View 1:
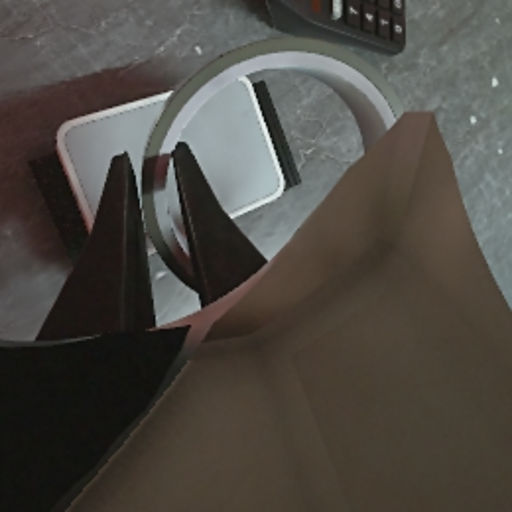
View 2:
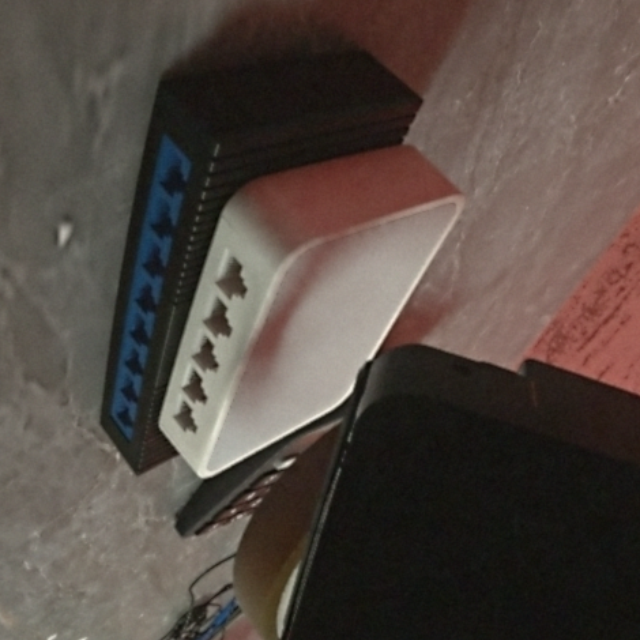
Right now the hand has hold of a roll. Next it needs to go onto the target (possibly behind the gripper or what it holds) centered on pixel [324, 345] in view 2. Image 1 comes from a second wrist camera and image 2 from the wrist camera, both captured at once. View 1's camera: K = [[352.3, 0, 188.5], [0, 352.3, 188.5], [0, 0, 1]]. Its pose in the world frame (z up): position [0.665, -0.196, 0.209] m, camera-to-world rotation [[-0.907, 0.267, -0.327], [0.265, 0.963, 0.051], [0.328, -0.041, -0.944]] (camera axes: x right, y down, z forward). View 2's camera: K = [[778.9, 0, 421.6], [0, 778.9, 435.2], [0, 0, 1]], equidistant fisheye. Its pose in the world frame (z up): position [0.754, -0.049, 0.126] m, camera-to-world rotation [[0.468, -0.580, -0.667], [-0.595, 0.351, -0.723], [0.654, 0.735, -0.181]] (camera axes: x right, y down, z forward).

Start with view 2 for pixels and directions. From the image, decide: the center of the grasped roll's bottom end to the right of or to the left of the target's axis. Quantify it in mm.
left, 19.1 mm
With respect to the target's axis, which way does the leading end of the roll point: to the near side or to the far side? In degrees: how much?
far side, 22°
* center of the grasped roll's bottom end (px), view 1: [266, 177]
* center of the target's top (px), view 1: [182, 163]
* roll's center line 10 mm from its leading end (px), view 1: [276, 184]
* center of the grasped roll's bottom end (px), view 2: [381, 515]
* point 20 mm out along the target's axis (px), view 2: [369, 395]
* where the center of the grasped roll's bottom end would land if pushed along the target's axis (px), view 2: [273, 388]
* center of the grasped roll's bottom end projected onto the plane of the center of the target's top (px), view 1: [214, 184]
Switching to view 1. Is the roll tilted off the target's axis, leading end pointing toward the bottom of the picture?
no
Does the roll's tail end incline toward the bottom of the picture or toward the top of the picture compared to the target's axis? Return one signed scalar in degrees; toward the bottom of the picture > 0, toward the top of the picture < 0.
15
